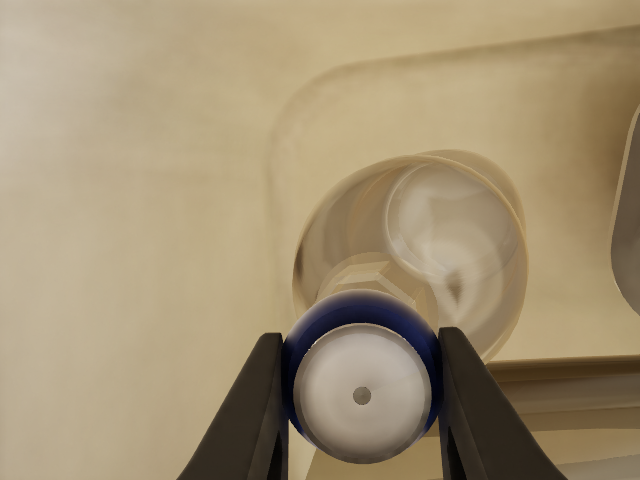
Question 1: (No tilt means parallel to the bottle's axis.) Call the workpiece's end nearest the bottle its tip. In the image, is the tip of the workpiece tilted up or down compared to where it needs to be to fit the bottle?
down
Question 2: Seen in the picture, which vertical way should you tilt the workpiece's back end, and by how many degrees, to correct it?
Down, 10°
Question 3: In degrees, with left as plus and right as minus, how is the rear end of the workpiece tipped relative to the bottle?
-12°
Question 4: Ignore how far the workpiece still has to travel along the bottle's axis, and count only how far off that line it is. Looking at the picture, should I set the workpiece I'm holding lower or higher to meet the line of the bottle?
higher
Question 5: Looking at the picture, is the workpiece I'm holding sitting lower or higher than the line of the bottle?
lower
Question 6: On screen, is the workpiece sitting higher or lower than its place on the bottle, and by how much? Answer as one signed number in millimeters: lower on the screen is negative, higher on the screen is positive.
-5.4 mm
